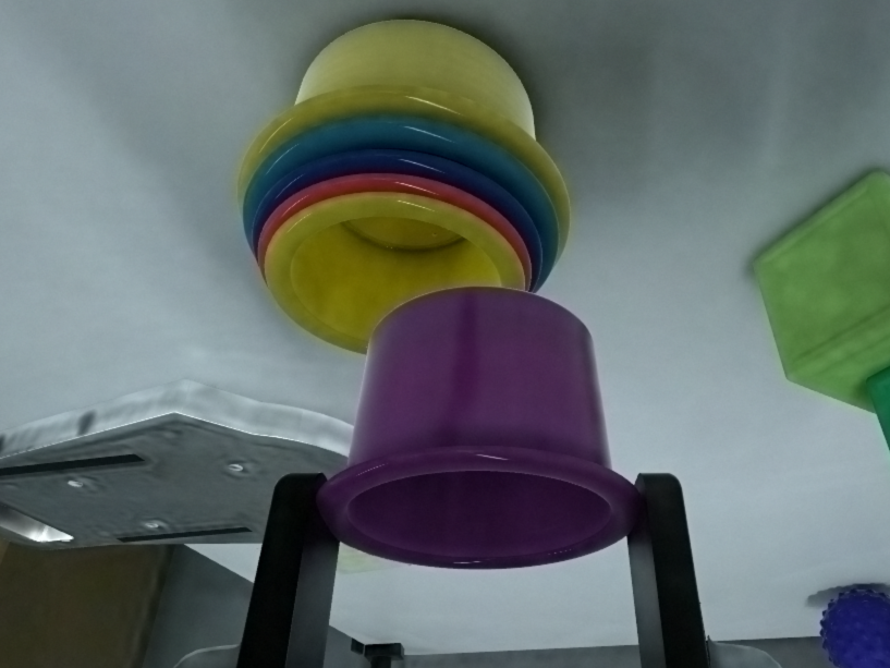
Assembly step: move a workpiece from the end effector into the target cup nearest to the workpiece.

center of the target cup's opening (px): (396, 293)
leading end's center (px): (482, 346)
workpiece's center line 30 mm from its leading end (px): (480, 478)
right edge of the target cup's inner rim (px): (503, 300)
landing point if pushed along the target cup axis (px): (483, 257)
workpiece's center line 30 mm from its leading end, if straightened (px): (480, 477)

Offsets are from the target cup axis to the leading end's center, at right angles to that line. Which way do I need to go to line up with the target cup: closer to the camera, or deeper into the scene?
Deeper into the scene.

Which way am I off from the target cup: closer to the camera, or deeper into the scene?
Closer to the camera.
